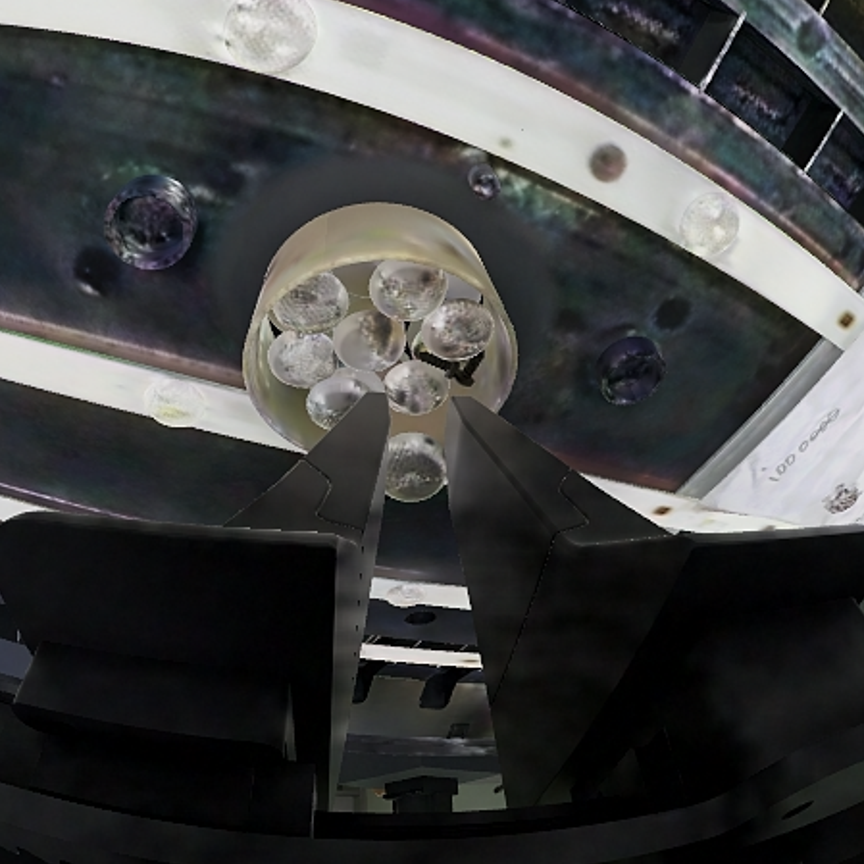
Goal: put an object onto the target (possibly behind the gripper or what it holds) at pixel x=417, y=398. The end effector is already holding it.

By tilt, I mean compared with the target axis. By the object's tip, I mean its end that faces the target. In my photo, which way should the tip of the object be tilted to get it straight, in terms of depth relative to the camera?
Toward the camera
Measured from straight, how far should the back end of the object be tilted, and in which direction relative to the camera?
20.0°, away from the camera
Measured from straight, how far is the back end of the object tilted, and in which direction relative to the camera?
20.0°, toward the camera
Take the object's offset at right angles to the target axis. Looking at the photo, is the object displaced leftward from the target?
Yes
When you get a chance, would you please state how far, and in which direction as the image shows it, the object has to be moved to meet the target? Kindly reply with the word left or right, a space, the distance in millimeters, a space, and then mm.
right 3.0 mm
